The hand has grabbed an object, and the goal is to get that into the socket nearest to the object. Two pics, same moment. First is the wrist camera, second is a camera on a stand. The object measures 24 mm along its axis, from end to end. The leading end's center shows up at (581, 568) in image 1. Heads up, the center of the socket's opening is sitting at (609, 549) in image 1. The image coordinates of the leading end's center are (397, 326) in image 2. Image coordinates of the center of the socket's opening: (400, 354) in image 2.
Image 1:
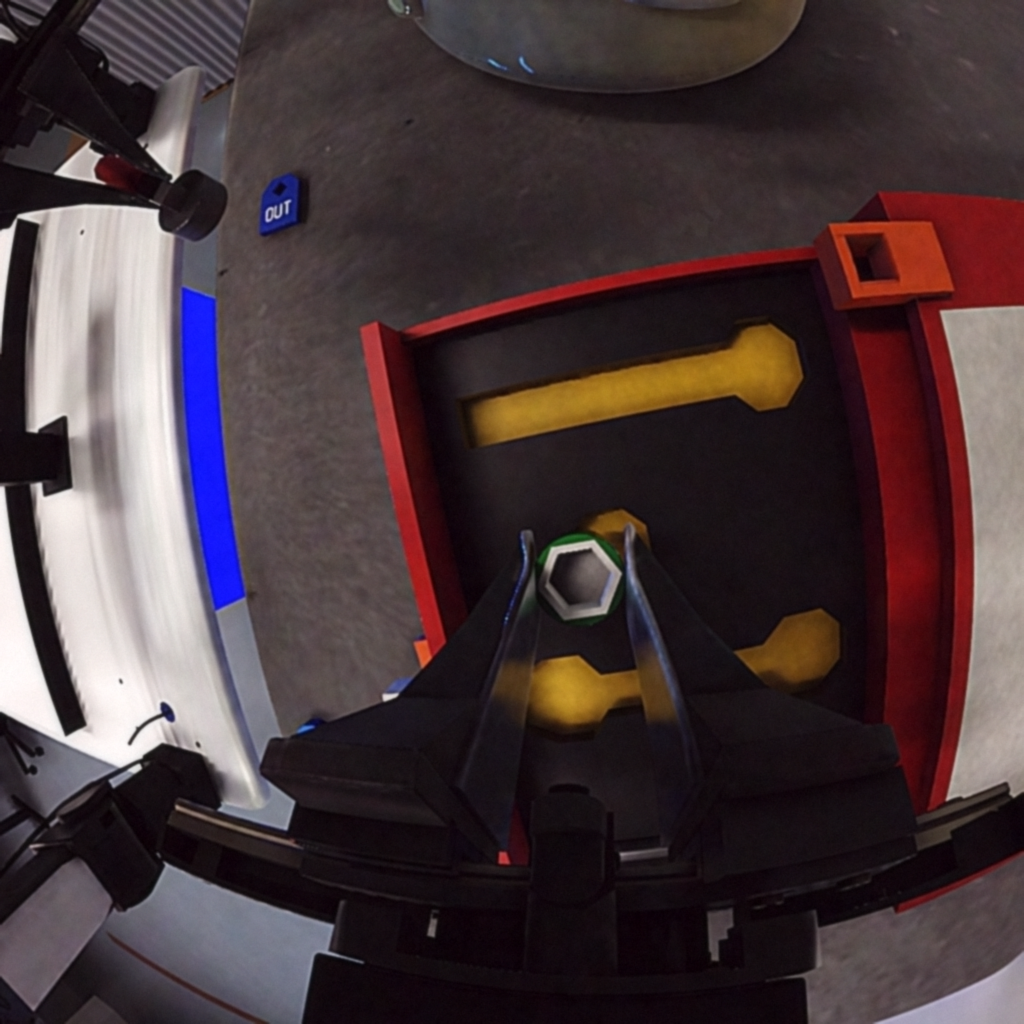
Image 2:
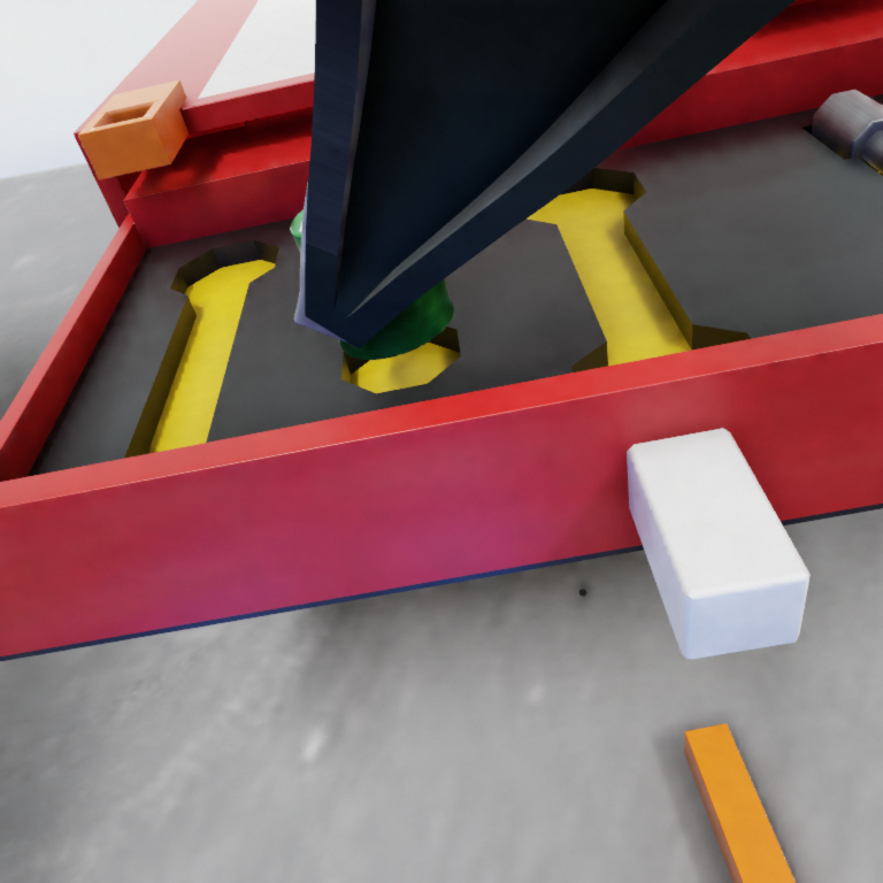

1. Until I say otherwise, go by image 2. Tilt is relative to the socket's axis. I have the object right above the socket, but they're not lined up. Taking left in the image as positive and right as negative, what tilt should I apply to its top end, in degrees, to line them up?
-5.6°

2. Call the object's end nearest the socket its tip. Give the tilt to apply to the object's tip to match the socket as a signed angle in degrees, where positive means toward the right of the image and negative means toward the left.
-5.6°

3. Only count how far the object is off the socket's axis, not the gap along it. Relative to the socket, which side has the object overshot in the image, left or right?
Right

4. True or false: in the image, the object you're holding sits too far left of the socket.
False

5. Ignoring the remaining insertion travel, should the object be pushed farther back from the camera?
Yes.

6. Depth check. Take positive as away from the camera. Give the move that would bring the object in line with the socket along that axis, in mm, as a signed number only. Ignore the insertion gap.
+8

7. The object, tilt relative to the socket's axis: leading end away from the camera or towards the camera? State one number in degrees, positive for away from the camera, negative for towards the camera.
-3.5

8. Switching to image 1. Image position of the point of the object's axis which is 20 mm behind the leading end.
(579, 578)

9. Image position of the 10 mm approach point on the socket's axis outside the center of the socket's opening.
(609, 556)

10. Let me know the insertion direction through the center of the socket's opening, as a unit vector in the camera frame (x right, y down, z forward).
[0.19, -0.12, 0.97]

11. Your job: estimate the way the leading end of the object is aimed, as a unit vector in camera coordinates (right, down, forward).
[0.16, -0.01, 0.99]

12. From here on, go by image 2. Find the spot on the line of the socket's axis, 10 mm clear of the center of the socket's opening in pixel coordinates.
(388, 311)

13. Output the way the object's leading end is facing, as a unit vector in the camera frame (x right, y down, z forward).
[0.29, 0.76, 0.58]

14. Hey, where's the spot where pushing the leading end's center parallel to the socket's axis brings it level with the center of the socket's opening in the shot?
(410, 375)

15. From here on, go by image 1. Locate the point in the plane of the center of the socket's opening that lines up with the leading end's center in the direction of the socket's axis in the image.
(583, 560)

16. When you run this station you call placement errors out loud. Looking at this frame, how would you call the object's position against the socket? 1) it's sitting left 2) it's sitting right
1

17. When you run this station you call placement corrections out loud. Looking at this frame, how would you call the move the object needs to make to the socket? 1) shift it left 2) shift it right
2
